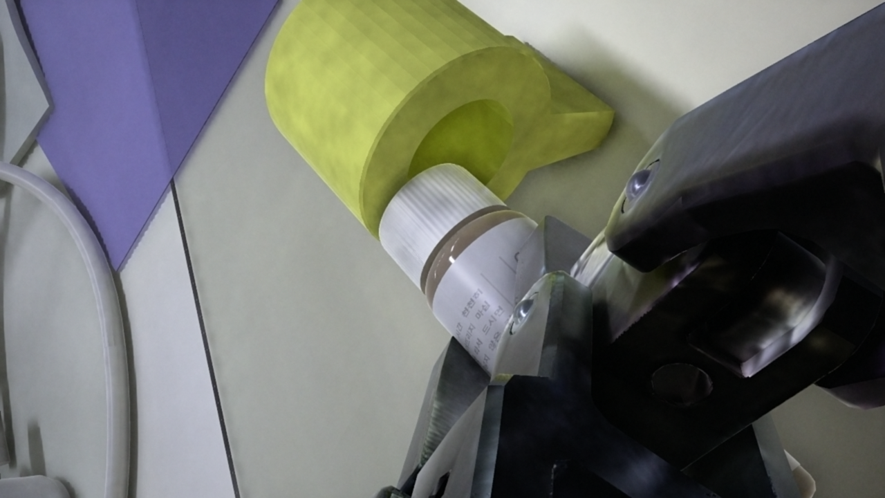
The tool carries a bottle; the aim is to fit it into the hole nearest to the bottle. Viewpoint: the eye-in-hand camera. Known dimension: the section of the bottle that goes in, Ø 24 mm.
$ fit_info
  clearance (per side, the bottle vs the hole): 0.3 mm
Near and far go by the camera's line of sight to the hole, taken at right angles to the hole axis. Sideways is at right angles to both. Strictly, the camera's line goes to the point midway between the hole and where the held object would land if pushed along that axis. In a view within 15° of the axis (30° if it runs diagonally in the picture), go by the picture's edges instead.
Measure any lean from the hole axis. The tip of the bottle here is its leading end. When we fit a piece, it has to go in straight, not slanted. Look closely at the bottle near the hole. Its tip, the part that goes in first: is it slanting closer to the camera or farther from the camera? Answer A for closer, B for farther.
A

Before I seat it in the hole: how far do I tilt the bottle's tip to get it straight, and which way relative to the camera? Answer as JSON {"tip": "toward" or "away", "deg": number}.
{"tip": "away", "deg": 3.6}

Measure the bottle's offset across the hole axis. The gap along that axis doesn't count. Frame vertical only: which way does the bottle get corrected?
Toward the top

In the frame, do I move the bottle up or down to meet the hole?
up
